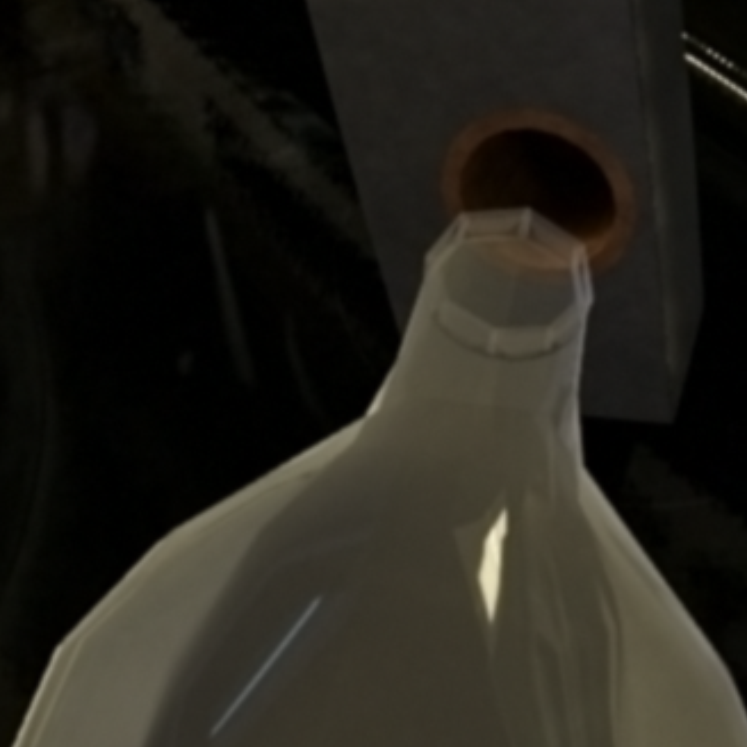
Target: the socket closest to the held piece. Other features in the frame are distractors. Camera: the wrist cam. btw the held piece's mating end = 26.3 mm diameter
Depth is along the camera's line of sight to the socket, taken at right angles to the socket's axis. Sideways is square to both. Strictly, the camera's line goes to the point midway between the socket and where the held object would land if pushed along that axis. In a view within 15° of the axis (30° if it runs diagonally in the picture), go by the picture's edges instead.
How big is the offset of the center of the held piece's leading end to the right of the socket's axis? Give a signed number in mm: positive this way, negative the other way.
2.2
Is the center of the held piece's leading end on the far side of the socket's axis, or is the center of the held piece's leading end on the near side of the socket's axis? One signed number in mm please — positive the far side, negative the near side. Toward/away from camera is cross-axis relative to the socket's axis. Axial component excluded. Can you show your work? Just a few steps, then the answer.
Leading end at [510, 274], socket at [536, 201]
Gap along the axis ≈ 33.6 mm
Pushed straight in, it lands at [569, 166]
Its miss has a component of 47.0 px to the near side
Scale that way ≈ 4.48 px/mm
Offset = 47.0 / 4.48 = 10.5 mm
Answer: -10.5
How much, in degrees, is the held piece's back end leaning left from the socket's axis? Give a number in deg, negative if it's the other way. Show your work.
Leading end at [510, 274]
50 mm back along its center line: [448, 555]
If it were straight, that would be at [368, 531]
The difference has a component of 80.8 px right
At about 8.97 px/mm, that's 80.8 / 8.97 = 9.0 mm
Its back end leans asin(9.0 / 50) = 10° that way, so its leading end points left
Answer: -10
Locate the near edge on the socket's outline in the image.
[570, 140]
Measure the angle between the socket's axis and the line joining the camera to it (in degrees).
36
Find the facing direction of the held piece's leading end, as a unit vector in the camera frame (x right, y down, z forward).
[0.12, -0.60, 0.79]
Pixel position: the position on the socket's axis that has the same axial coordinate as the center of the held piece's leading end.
[472, 311]
